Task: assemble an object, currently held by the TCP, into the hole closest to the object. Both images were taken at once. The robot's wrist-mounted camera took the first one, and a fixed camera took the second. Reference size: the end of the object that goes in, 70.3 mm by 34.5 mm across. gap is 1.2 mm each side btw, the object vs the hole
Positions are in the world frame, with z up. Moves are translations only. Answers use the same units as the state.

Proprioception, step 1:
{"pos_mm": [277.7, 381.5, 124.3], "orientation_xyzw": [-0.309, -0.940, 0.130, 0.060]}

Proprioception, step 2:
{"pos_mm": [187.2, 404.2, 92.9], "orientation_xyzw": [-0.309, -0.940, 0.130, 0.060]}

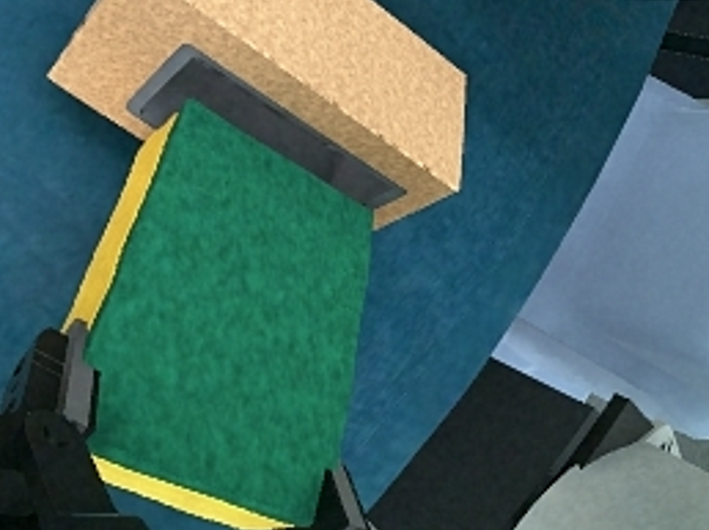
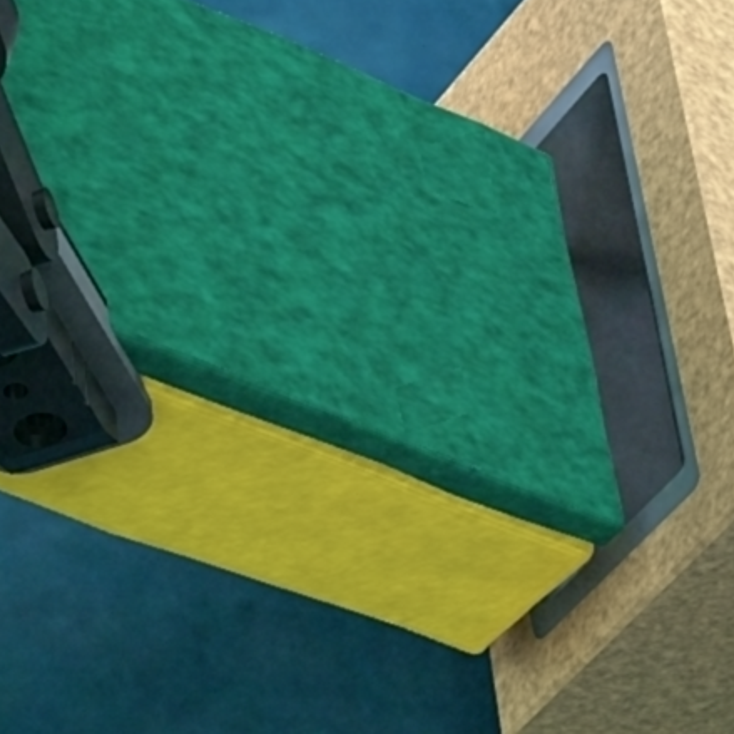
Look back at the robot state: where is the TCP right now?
[187.2, 404.2, 92.9]
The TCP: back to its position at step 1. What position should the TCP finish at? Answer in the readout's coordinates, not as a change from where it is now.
[277.7, 381.5, 124.3]
